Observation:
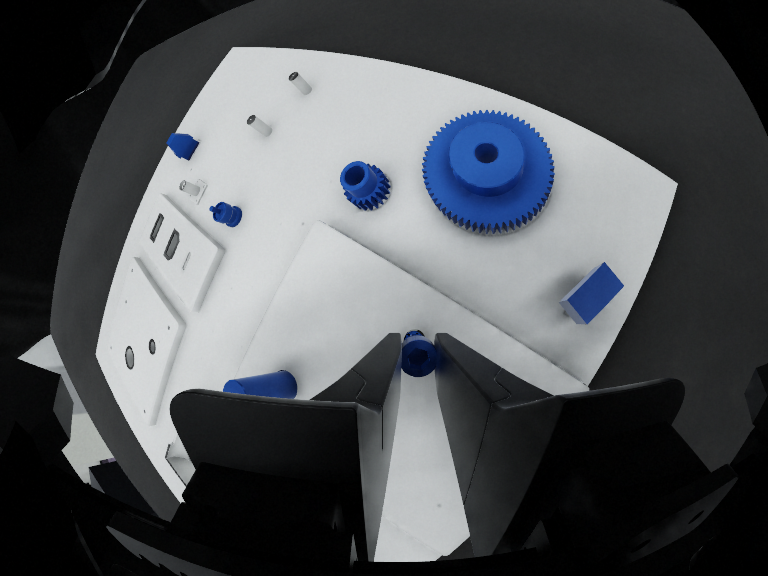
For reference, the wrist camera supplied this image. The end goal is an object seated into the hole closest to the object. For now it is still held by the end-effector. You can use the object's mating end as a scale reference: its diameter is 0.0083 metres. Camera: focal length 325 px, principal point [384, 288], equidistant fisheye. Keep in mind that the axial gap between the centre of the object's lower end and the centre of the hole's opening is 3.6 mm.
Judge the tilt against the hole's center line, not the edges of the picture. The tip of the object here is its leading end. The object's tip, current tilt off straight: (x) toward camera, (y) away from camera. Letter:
y
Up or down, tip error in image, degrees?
Up 12.8°
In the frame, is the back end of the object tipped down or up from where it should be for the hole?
down
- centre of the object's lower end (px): [413, 340]
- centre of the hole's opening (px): [414, 339]
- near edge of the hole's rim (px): [424, 338]
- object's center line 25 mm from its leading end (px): [418, 356]
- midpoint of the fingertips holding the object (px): [413, 347]
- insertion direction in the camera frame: [0.35, 0.11, 0.93]
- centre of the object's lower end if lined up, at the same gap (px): [412, 340]
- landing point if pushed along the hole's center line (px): [415, 339]
